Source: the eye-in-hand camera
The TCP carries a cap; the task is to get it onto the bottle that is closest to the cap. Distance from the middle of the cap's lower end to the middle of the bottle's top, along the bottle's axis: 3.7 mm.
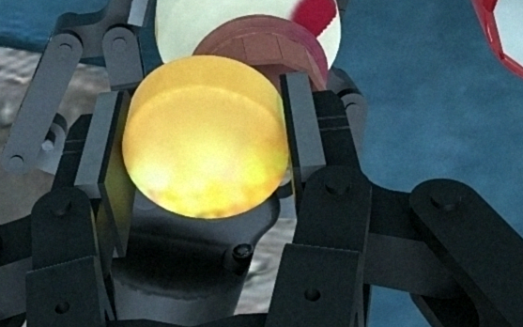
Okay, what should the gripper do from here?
Tilt the cap's tail end 4° right, pivoting on its leading end. Shift the cap 14 mm right and 4 mm away from the camera. Then push it straight on.
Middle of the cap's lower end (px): (208, 117)
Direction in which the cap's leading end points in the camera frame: [0.09, -0.52, 0.85]
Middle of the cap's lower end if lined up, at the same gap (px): (265, 123)
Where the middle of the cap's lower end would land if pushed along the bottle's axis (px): (207, 108)
